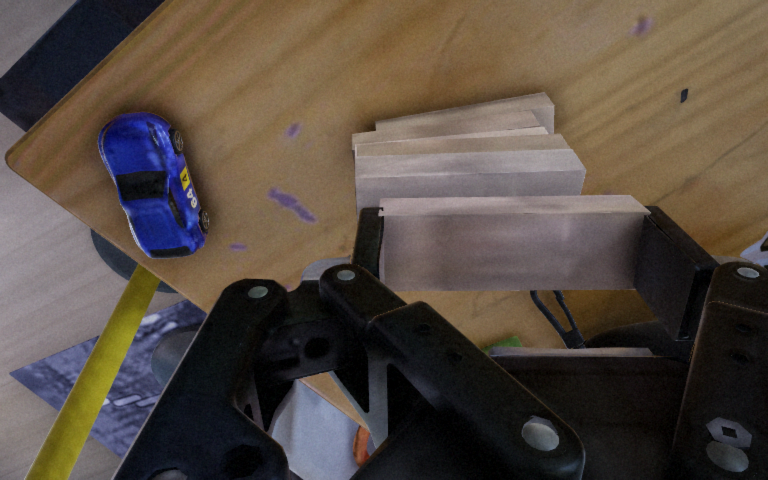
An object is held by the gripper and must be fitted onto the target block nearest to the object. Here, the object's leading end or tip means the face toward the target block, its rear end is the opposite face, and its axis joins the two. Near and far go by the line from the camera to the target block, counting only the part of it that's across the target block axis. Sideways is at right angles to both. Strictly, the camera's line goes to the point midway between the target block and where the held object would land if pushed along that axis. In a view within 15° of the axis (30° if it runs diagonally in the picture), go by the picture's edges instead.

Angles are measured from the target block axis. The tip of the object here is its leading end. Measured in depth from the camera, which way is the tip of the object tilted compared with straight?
Away from the camera
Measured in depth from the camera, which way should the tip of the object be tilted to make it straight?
Toward the camera
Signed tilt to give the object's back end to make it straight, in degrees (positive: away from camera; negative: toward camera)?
+14°
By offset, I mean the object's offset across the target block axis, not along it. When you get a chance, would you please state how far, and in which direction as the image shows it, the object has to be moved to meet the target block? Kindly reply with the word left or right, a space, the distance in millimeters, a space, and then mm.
left 7.1 mm
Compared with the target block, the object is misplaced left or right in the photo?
Right
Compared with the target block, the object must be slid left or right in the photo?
Left
